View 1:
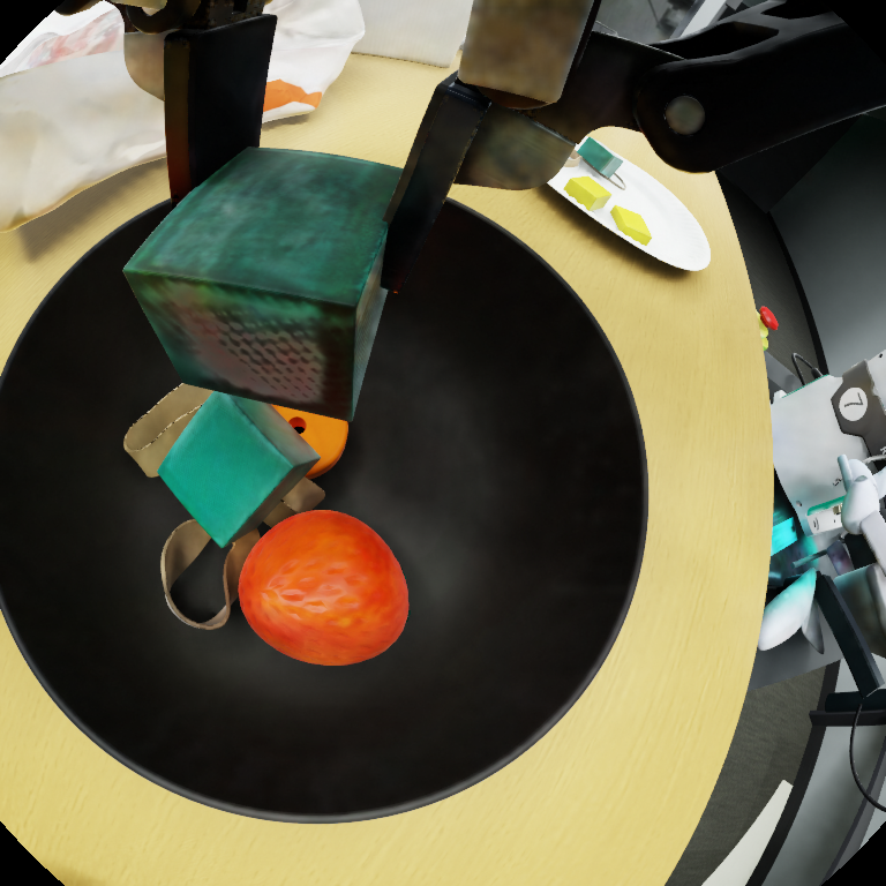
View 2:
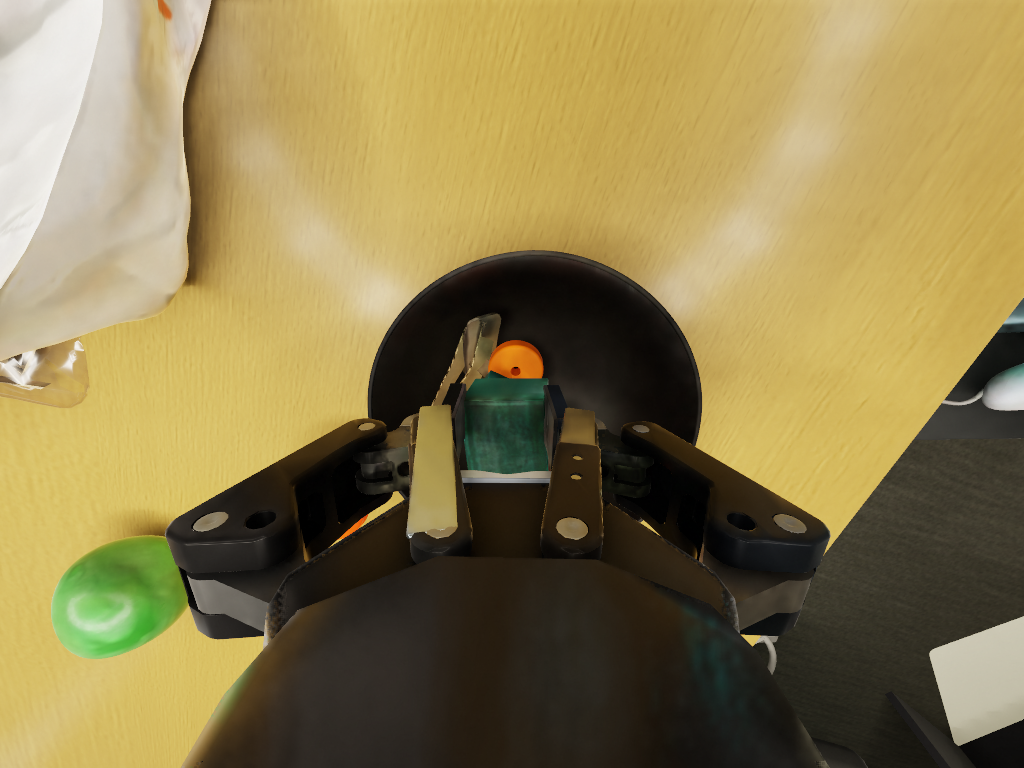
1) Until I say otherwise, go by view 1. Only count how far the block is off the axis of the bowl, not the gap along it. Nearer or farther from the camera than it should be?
farther

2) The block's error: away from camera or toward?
Away from the camera.

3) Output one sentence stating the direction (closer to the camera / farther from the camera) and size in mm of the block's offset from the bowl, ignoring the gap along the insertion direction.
The block is 11.8 mm farther from the camera.

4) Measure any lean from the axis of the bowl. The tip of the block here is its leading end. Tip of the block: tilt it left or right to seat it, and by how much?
Left by 2°

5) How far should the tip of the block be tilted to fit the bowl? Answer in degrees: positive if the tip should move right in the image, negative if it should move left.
-2°

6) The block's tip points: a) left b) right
b

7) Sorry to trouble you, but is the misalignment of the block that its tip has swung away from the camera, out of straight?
No

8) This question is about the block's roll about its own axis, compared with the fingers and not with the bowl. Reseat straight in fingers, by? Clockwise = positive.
+5°

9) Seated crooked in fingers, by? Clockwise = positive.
-5°

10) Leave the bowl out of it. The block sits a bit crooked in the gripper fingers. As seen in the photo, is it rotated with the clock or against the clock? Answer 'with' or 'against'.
against

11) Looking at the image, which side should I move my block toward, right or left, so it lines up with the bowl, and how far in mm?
Right, 3.9 mm
